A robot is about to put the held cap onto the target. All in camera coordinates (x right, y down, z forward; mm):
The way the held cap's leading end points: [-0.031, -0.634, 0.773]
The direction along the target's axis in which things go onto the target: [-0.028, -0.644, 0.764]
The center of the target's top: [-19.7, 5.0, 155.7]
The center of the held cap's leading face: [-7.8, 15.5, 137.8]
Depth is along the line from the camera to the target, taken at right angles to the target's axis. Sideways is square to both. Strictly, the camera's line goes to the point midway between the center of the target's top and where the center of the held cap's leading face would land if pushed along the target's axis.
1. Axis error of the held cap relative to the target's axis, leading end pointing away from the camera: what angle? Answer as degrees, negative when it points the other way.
1
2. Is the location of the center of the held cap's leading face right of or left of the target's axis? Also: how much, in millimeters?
10.8 mm right
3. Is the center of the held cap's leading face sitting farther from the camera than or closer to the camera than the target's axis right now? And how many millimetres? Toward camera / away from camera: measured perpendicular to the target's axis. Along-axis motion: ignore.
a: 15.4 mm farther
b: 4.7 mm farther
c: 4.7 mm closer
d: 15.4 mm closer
c
